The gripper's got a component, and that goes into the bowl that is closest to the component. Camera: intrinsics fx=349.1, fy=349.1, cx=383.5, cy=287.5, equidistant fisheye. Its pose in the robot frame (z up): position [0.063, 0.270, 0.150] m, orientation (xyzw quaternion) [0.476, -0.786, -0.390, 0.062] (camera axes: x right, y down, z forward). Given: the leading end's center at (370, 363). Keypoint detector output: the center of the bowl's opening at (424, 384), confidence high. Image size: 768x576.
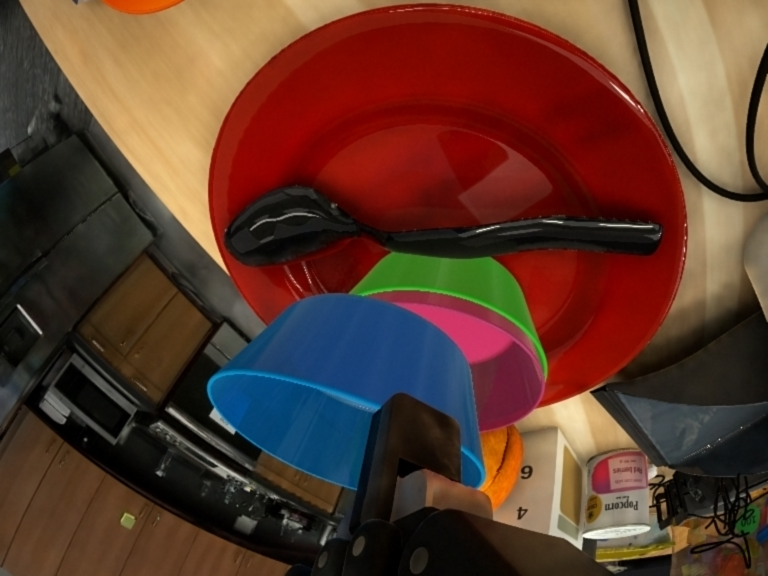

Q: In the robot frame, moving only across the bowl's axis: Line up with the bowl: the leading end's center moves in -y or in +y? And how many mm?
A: -y, 14.9 mm
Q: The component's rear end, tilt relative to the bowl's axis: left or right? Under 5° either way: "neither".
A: neither
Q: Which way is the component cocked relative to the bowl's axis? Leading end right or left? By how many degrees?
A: Left, 1°
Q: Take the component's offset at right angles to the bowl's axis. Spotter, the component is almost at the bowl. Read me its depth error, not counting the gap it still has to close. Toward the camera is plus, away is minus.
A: +10.0 mm
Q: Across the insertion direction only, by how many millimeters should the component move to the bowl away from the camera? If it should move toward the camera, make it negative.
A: +10.0 mm
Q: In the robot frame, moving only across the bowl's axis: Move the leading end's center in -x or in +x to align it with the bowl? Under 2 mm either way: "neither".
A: -x
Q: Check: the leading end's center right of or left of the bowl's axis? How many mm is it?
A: Left, 28.5 mm
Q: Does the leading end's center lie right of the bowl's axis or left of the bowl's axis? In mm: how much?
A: Left, 28.5 mm
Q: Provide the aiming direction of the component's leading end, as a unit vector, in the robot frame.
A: [0.00, 0.02, -1.00]
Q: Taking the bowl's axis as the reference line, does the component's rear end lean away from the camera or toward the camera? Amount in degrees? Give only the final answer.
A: 0°
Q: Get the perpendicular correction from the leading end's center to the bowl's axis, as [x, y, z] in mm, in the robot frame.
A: [-26.3, -14.9, 0.0]
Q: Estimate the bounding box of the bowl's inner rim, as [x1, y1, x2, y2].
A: [318, 304, 539, 432]
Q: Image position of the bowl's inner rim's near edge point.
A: (456, 311)
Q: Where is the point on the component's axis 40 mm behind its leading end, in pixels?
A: (344, 438)
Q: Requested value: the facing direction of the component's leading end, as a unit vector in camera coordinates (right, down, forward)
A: [0.26, -0.67, 0.69]
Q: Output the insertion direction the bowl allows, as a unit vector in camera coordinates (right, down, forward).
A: [0.27, -0.67, 0.69]
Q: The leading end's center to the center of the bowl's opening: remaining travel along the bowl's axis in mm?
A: 3.4 mm
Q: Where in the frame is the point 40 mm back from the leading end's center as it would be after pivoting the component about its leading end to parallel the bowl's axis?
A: (342, 437)
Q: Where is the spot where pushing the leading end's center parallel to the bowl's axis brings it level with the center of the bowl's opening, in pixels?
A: (372, 357)
